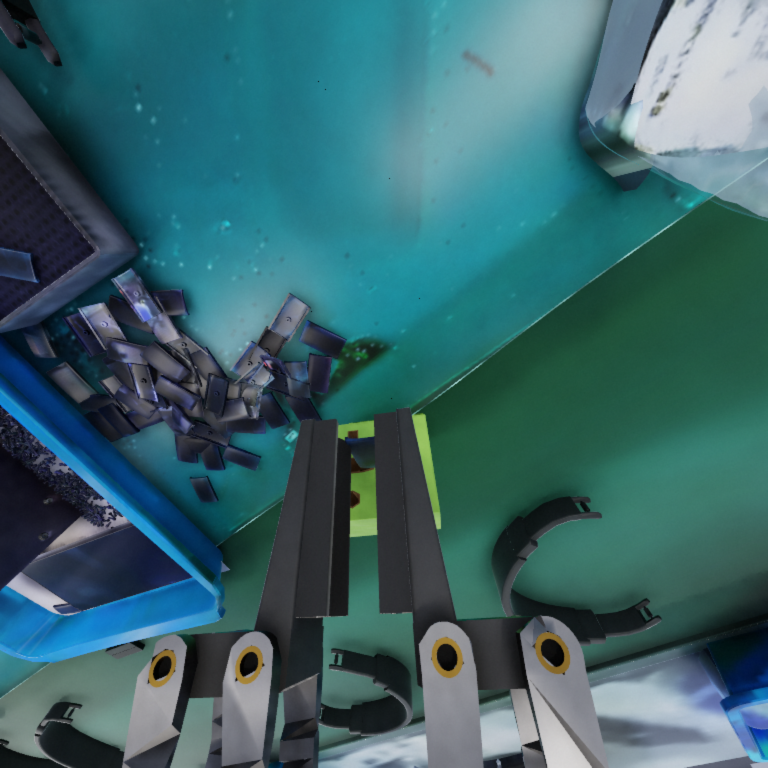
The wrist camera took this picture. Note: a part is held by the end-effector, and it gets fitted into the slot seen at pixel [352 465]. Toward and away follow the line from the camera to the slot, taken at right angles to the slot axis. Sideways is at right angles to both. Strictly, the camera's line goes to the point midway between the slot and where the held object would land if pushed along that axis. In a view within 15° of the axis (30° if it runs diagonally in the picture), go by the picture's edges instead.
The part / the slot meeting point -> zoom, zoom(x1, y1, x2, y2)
zoom(310, 390, 490, 570)
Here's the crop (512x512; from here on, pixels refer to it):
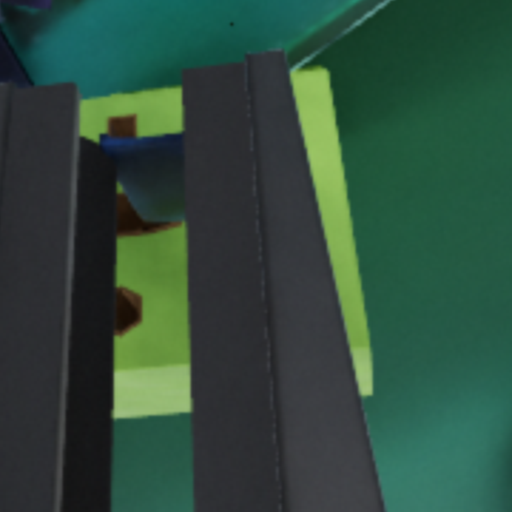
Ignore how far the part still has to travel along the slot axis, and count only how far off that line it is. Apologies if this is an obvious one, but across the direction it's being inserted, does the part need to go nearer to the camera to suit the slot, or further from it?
further
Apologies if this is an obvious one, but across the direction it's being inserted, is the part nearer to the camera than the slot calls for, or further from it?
nearer
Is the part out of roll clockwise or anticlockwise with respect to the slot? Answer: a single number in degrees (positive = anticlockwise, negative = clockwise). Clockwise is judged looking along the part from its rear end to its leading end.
-0.2
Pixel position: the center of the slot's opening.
(121, 214)
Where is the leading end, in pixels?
(190, 213)
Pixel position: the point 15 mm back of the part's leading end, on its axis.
(173, 175)
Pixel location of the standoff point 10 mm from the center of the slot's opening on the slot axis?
(107, 192)
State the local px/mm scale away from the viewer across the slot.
5.2
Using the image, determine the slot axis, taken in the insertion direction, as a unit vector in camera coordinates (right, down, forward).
[0.16, 0.58, 0.80]
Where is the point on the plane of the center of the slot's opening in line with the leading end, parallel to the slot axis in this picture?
(205, 246)
